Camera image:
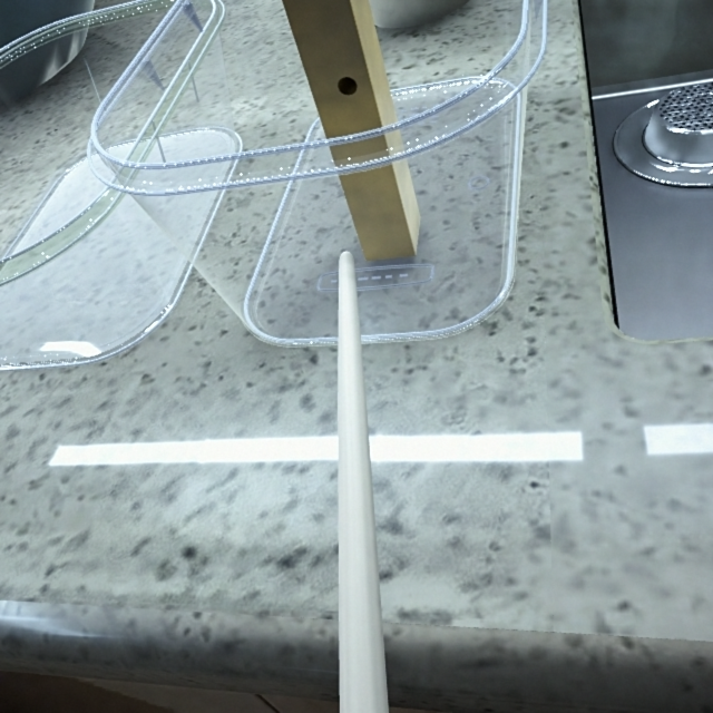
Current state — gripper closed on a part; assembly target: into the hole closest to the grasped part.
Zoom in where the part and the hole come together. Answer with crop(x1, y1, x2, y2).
crop(200, 20, 550, 370)
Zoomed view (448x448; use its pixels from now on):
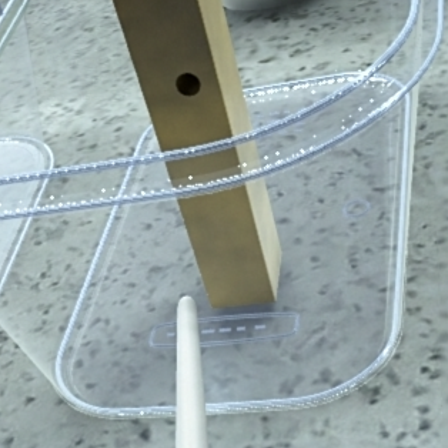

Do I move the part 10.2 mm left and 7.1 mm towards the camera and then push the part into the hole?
Not yet. Tilt the part's rear end 7° left and 11° away from the camera, pivoting on its leading end. Then make that move, and push it straight in.

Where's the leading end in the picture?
(186,300)

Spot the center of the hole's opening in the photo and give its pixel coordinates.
(188,84)

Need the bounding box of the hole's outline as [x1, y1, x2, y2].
[175, 72, 200, 96]

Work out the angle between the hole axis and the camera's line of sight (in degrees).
30°

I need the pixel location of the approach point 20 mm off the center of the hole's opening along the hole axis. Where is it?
(174,133)

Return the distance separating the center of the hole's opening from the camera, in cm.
22.3 cm

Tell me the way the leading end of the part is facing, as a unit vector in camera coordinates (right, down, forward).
[-0.03, -0.65, 0.76]

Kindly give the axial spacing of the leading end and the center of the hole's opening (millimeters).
61.9 mm

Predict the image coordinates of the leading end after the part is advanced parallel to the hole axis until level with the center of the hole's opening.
(224,123)

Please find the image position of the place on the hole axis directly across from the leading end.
(140,258)
